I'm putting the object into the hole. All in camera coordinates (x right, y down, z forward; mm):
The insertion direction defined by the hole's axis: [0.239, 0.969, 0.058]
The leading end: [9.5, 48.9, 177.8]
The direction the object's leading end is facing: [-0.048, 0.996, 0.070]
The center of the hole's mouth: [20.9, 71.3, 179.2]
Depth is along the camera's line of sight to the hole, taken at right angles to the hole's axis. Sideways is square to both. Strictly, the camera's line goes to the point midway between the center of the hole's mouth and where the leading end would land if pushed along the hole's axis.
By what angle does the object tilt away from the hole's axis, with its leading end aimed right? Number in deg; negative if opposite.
-16.6
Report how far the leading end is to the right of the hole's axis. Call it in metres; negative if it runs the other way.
-0.0057
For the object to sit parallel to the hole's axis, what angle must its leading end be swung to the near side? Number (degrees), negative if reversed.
0.8
